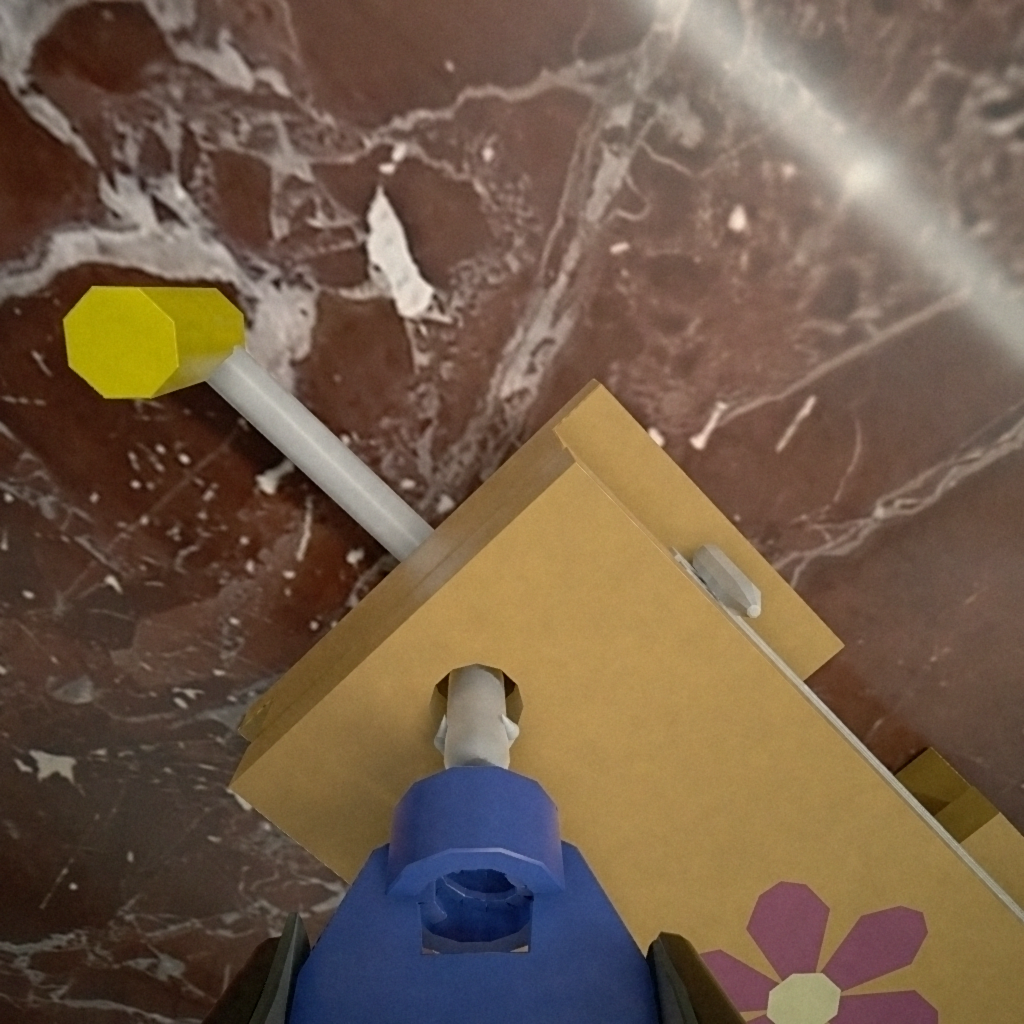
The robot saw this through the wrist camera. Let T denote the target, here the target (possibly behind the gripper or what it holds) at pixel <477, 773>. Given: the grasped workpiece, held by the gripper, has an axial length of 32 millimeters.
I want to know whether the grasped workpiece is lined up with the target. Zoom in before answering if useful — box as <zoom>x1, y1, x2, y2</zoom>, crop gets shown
<zoom>310, 594, 740, 1024</zoom>
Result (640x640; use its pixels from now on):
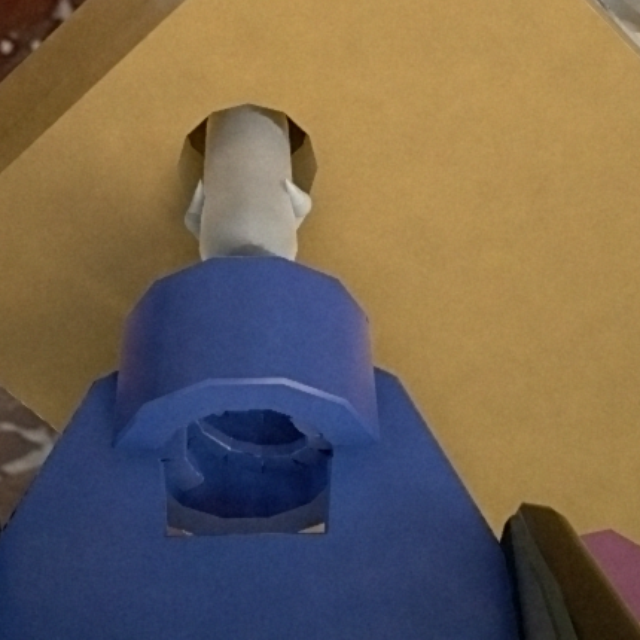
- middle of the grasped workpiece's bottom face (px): [246, 334]
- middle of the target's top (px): [248, 267]
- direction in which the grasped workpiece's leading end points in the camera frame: [-0.03, -0.52, 0.85]
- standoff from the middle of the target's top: 6.3 mm
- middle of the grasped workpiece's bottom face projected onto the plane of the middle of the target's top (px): [246, 292]
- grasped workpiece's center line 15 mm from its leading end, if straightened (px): [247, 458]

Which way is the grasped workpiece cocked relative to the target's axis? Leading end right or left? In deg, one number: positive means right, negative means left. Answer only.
0

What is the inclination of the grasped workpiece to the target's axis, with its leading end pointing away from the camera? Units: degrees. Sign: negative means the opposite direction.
-16

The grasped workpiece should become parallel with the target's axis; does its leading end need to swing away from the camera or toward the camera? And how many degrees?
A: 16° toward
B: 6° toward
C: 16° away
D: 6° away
C

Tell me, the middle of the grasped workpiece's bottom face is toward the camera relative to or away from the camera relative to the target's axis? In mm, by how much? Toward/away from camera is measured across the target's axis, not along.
2.6 mm away

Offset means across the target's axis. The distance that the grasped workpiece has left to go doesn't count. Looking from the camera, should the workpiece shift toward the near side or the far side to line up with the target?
Near side
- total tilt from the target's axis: 16°
